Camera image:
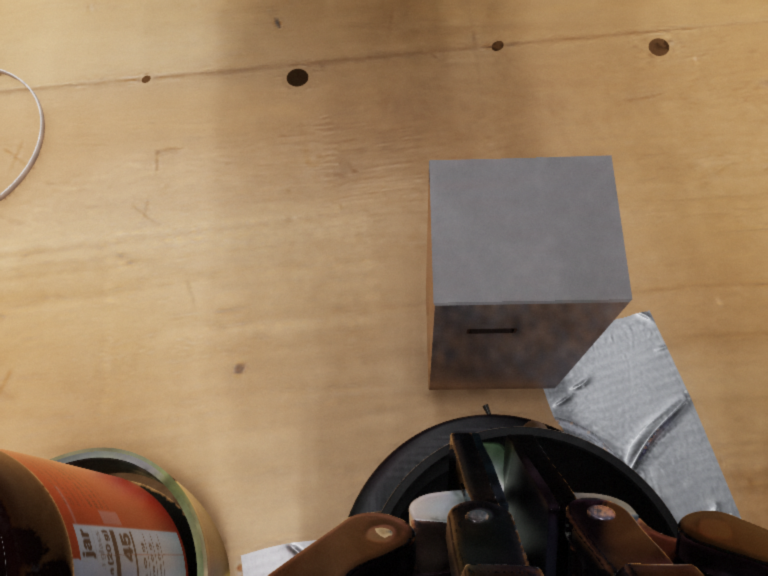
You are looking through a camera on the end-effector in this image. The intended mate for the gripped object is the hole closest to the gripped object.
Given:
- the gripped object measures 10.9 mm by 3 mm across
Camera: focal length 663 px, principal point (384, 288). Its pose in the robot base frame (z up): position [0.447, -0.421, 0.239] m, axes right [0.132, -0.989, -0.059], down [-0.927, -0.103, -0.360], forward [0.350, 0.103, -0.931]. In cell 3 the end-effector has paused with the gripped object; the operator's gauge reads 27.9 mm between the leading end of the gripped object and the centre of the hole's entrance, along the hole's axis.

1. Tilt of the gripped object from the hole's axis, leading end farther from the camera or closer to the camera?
closer
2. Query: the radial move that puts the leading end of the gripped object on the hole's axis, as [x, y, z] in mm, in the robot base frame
[0.3, -2.4, 5.2]
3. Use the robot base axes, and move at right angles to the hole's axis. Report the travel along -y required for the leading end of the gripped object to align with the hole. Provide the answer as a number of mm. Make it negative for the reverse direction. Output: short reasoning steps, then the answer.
Move right ≈ 3.0 mm, along [0.13, -0.99, 0.10]
Move farther from the camera ≈ -5.0 mm, along [0.01, -0.10, -0.99]
y: 3.0 × -0.99 + -5.0 × -0.1 = -2.5 mm
=> 2.5
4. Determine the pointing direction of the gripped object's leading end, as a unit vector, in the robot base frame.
[0.98, 0.12, 0.15]
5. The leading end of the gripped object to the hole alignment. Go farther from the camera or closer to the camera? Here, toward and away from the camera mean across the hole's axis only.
closer
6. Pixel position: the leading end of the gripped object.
(486, 441)
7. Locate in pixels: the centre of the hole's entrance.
(491, 331)
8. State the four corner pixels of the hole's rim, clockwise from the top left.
(470, 329), (514, 328), (512, 332), (469, 333)
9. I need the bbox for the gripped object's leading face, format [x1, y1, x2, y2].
[468, 441, 505, 441]
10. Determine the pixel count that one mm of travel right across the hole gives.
3.8
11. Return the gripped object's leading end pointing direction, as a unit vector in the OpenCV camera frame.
[0.00, -0.98, 0.22]
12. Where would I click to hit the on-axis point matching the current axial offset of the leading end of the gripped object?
(498, 438)
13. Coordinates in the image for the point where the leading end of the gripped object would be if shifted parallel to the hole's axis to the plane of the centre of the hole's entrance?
(480, 337)
